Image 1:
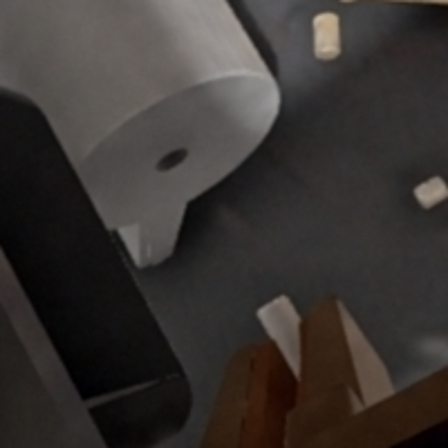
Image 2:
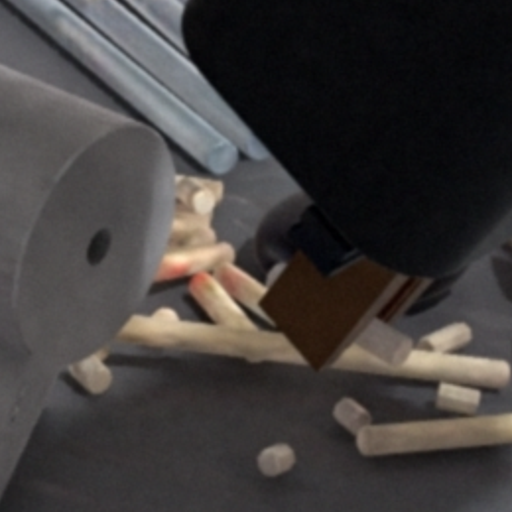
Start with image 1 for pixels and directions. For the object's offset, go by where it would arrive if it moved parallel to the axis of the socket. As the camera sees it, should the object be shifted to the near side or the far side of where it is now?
the far side
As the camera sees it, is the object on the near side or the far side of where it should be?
the near side
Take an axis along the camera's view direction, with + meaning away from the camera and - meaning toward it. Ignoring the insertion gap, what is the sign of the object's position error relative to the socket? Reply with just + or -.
-
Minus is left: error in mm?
2.2 mm
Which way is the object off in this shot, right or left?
It's off to the right.
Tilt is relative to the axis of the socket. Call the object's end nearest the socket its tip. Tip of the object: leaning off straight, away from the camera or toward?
Toward
